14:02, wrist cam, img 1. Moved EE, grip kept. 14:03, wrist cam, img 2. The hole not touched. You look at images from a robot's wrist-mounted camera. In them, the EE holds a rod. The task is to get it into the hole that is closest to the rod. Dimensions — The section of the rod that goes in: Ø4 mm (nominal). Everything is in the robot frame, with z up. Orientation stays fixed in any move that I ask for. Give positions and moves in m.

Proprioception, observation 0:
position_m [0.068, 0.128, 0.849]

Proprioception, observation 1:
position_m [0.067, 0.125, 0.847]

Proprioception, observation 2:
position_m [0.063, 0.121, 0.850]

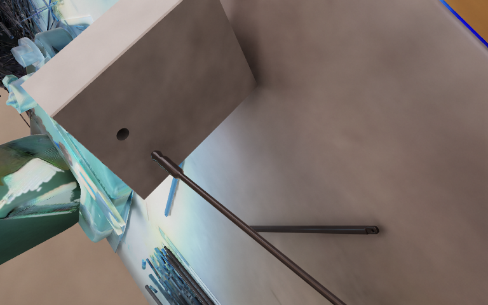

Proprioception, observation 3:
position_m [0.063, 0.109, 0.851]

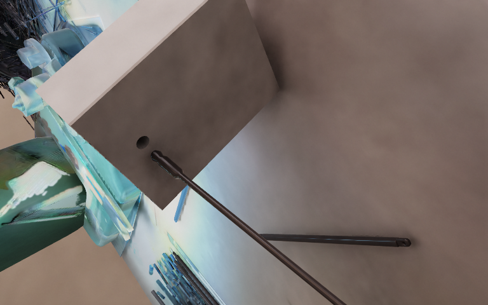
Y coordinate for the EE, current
0.109 m
